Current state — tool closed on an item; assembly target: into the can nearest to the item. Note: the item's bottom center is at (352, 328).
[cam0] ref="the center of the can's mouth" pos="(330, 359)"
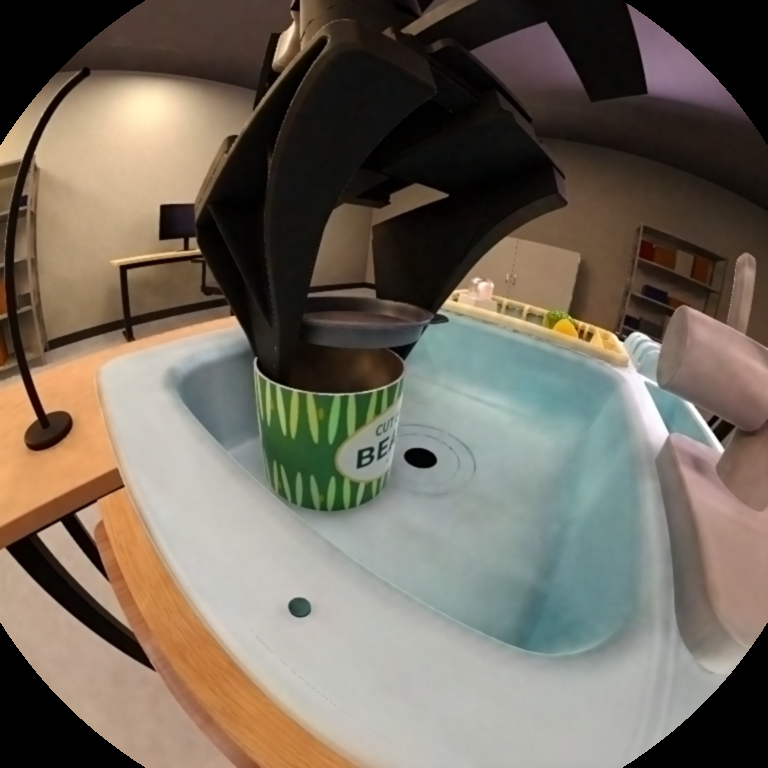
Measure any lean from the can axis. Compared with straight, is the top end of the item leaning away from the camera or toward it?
Away
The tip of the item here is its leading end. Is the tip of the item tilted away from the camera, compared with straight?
No
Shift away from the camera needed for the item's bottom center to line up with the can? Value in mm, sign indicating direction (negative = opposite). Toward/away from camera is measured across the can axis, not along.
-9
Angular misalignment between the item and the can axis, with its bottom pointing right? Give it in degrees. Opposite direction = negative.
1
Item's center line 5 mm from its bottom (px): (353, 316)
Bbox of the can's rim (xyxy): [256, 336, 404, 393]
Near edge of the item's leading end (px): (353, 348)
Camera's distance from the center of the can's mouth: 12.6 cm
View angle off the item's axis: 77°
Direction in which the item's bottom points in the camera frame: [-0.08, 0.92, 0.39]
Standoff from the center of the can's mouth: 11 mm
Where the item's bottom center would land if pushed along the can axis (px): (350, 352)
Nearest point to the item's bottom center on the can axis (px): (331, 333)
